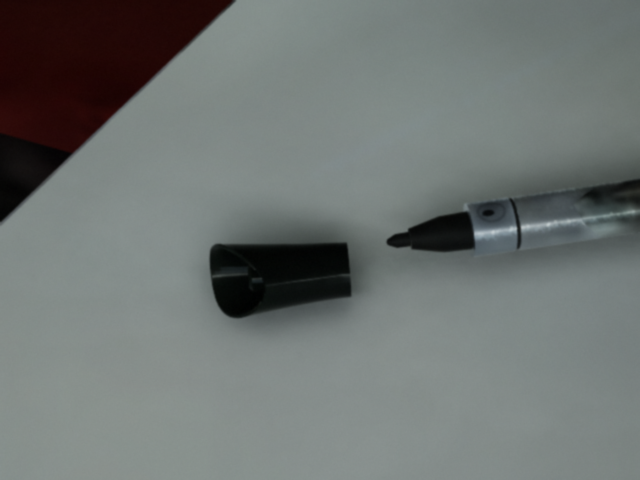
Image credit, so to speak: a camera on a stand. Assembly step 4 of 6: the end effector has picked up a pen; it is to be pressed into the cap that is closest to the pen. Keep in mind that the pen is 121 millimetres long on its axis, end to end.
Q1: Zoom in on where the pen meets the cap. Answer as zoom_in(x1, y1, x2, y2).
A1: zoom_in(320, 170, 500, 350)
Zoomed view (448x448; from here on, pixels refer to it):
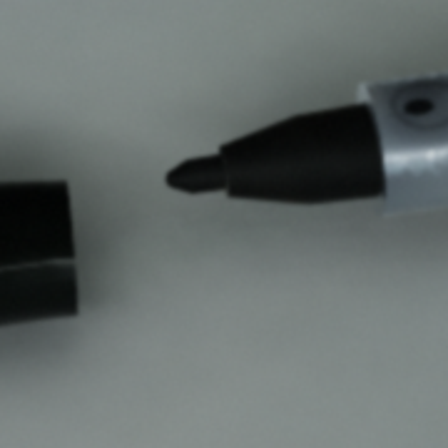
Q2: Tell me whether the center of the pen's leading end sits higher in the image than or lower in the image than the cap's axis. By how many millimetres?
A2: Higher, 6.9 mm
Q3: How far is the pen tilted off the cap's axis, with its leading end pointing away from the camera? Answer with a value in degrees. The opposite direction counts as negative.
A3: -3
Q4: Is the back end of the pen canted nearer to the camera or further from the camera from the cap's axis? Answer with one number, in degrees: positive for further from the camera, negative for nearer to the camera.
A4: 3
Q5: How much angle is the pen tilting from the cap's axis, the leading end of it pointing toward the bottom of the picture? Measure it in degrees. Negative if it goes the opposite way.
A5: 4
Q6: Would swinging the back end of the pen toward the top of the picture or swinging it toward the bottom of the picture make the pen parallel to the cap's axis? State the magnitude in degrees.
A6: Down, 4°
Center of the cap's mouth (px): (71, 248)
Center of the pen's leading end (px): (165, 180)
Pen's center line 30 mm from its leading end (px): (423, 142)
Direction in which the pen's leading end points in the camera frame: [-0.99, 0.14, -0.06]
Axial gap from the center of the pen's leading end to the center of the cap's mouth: 11.2 mm
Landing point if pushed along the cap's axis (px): (66, 187)
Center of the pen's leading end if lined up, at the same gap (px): (170, 240)
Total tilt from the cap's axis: 5°
